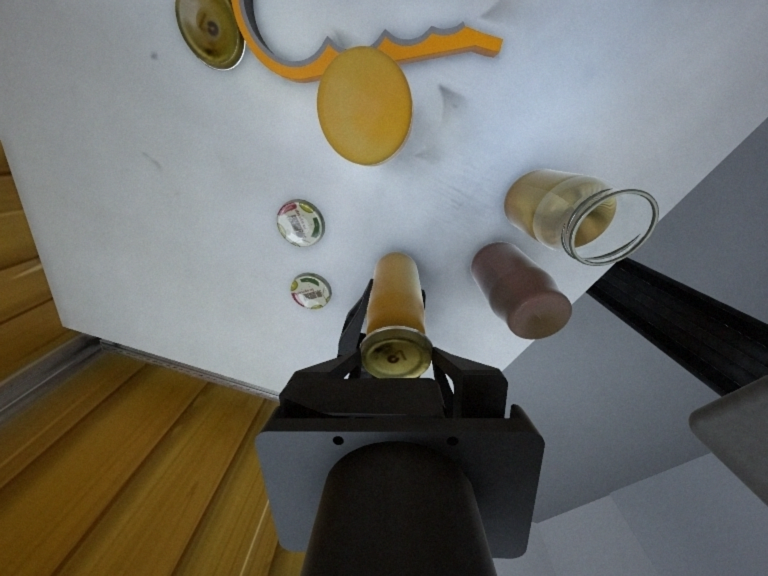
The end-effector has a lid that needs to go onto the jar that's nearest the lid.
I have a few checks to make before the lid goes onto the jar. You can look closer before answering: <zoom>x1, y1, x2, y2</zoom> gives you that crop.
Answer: <zoom>360, 290, 460, 390</zoom>
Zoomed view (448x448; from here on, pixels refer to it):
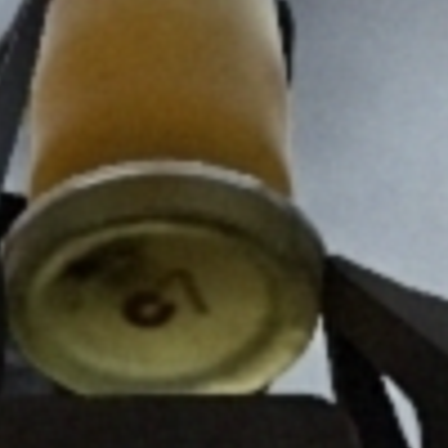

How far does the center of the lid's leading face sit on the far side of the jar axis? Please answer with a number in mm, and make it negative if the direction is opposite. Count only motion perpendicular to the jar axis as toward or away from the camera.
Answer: -2.3

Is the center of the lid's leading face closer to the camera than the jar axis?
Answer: yes

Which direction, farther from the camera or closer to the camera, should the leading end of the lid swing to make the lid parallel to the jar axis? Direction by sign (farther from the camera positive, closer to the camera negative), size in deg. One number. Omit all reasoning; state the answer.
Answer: +4

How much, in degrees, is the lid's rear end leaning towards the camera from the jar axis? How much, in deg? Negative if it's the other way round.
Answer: -4
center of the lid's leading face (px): (162, 274)
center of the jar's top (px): (159, 225)
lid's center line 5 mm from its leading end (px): (162, 297)
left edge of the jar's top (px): (34, 223)
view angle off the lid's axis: 49 deg
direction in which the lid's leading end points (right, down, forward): [0.03, -0.57, 0.82]
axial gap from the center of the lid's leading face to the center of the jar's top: 15.3 mm
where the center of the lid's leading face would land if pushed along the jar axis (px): (162, 216)
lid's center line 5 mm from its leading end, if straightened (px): (162, 295)
